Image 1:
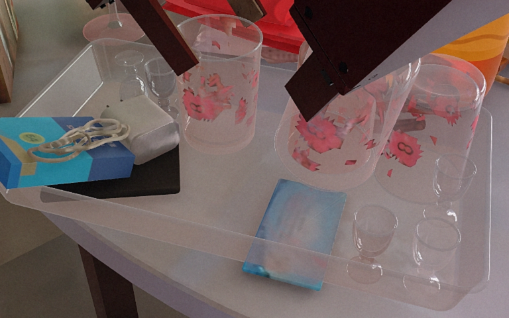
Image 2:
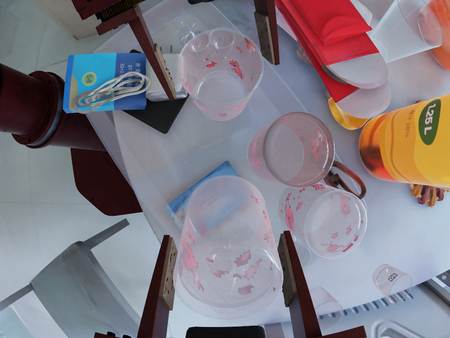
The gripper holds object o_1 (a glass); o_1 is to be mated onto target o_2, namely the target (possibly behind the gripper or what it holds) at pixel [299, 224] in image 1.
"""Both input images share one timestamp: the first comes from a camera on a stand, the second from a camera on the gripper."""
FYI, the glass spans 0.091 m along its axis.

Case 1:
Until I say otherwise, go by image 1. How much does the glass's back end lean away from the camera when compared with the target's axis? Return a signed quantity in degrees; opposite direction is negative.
-10
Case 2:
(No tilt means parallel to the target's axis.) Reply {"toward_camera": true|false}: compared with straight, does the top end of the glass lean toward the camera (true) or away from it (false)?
{"toward_camera": true}
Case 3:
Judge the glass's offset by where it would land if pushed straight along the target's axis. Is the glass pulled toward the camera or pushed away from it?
pushed
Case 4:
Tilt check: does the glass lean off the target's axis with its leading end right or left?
left
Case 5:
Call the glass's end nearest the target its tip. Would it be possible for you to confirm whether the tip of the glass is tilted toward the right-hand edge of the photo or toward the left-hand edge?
It is tilted toward the left-hand edge.
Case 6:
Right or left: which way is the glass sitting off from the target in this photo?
right
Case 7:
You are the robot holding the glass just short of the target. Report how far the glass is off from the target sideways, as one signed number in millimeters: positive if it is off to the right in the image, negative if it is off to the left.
+11.8 mm
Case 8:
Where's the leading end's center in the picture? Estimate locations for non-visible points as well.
(325, 149)
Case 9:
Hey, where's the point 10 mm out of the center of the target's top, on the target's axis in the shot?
(300, 215)
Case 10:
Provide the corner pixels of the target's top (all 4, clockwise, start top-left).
(278, 177), (348, 192), (323, 281), (243, 261)
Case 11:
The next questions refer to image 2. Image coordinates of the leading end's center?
(226, 212)
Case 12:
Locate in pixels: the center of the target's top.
(211, 201)
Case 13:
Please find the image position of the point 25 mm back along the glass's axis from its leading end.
(227, 226)
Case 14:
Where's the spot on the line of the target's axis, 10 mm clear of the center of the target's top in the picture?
(210, 202)
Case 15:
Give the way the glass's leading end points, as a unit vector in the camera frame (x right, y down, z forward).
[-0.01, -0.27, 0.96]
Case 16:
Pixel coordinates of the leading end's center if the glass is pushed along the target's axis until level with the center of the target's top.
(226, 201)
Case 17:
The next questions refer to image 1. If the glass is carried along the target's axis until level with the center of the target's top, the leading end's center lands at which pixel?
(317, 214)
